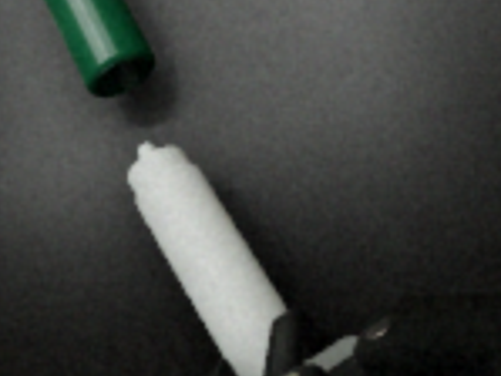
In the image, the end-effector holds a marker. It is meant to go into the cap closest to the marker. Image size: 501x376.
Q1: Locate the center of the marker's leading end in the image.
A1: x=143, y=145

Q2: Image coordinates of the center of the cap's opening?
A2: x=123, y=77

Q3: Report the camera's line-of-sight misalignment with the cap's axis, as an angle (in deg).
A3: 63

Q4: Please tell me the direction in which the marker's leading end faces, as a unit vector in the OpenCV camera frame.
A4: [-0.48, -0.74, 0.48]

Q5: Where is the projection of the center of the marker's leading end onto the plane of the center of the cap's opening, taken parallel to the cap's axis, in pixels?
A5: x=111, y=84

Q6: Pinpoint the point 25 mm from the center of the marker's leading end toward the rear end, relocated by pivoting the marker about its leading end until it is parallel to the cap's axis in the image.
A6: x=188, y=233

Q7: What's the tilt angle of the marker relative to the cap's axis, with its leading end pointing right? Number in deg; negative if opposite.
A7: -3

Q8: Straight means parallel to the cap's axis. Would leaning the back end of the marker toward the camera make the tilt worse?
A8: Yes

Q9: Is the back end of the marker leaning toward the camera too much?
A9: Yes

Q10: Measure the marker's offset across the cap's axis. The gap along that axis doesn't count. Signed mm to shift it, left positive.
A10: -3.3 mm

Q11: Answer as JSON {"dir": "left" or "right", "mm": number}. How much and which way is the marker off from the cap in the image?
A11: {"dir": "left", "mm": 3.3}

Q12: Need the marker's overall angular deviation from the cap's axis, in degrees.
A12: 8
